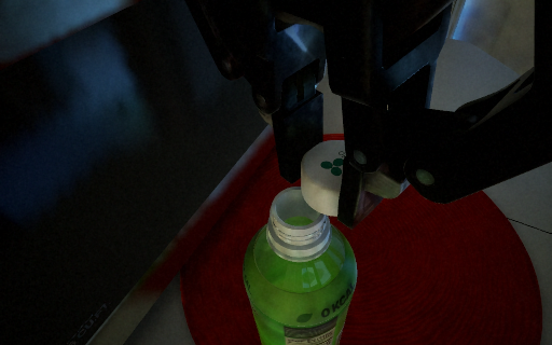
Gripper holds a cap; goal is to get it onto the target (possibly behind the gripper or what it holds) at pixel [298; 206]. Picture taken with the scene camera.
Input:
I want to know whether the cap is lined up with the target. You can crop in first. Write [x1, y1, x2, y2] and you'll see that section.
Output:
[220, 90, 450, 320]
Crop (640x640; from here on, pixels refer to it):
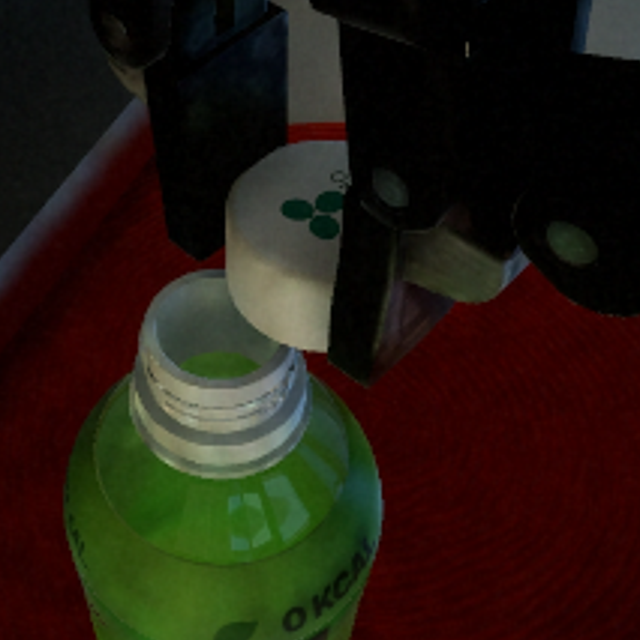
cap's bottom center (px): (320, 277)
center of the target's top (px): (219, 325)
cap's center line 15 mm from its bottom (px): (325, 215)
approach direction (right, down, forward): [0.06, 0.68, 0.73]
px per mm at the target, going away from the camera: 4.9
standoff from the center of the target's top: 6 mm
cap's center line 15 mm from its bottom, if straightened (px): (327, 213)
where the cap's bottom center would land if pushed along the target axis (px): (317, 299)
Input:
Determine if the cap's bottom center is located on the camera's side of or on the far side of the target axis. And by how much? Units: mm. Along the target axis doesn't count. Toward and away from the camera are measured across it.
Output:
far side, 7 mm
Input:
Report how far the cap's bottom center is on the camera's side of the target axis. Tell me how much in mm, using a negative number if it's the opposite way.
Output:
-7
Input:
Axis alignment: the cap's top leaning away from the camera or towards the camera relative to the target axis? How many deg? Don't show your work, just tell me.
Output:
towards, 2 degrees
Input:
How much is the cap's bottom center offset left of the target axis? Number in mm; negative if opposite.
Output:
-16
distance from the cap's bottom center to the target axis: 17 mm
